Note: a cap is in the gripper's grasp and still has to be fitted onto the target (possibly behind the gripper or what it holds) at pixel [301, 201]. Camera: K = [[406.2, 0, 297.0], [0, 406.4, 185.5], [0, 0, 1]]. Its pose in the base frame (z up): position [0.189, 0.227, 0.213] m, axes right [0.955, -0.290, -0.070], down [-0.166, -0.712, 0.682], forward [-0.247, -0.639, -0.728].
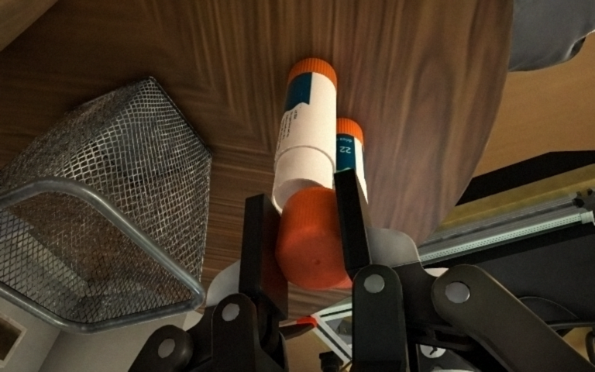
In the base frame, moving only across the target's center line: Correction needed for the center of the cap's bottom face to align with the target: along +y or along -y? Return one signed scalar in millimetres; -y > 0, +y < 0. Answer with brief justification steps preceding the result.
Move right ≈ -7.0 mm, along [0.95, -0.31, 0.00]
Move farther from the camera ≈ 2.0 mm, along [-0.31, -0.95, 0.00]
y: -7.0 × -0.31 + 2.0 × -0.95 = 0.3 mm
So: -0.3
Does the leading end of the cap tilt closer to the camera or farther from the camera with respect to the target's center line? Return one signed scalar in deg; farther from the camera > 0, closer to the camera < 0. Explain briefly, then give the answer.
If it were straight, the cap would be seen about 48° from end-on
It's seen about 36° from end-on
Its back end leans 48 - 36 = 12° closer to the camera, so its leading end points farther from the camera
So: 12
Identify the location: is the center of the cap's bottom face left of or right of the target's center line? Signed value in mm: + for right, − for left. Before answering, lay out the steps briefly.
Leading end at [318, 217], target at [301, 201]
Gap along the axis ≈ 10.2 mm
Pushed straight on, it lands at [319, 198]
Its miss has a component of 17.7 px right
Scale that way ≈ 2.54 px/mm
Offset = 17.7 / 2.54 = 7.0 mm
So: 7.0
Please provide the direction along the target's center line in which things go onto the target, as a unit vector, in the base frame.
[0.00, 0.00, -1.00]
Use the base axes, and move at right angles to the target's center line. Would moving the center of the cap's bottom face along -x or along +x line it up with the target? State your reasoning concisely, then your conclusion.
Move right ≈ -7.0 mm, along [0.95, -0.31, 0.00]
Move farther from the camera ≈ 2.0 mm, along [-0.31, -0.95, 0.00]
x: -7.0 × 0.95 + 2.0 × -0.31 = -7.3 mm
So: -x
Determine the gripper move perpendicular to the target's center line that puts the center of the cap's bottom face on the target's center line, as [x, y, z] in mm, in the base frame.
[-7.2, 0.3, 0.0]
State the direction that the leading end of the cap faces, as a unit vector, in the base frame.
[-0.05, -0.20, -0.98]
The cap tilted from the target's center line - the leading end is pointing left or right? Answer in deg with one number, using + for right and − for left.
1
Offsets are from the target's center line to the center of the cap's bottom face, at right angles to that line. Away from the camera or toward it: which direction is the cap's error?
Toward the camera.
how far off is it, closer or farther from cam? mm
closer, 2.0 mm
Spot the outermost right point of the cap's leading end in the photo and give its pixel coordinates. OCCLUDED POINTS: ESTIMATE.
[355, 220]
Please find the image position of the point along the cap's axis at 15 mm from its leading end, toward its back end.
[317, 243]
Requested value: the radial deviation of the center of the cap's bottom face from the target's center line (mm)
7.3
